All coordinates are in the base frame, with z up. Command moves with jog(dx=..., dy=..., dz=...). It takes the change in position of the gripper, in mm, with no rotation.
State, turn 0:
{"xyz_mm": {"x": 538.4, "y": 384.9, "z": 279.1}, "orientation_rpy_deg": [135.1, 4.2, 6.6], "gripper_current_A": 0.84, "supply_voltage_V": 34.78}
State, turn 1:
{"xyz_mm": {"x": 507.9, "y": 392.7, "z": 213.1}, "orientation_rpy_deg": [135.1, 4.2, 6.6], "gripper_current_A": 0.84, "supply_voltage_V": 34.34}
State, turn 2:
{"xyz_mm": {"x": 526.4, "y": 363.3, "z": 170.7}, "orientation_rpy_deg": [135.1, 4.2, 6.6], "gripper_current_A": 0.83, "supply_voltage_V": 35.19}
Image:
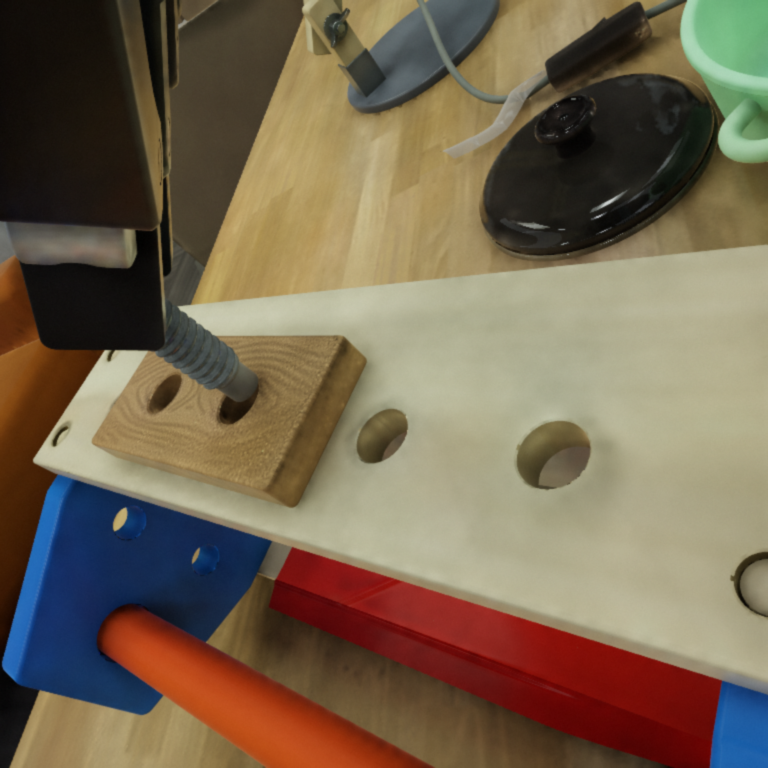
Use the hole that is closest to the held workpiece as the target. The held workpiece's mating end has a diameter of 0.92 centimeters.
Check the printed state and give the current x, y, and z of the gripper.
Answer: {"x": 526.4, "y": 363.3, "z": 170.7}
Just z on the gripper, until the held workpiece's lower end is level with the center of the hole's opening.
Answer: jog(dx=0.0, dy=0.0, dz=-0.7)
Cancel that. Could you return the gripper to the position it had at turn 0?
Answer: jog(dx=12.0, dy=21.6, dz=108.4)
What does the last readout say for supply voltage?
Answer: 35.19 V
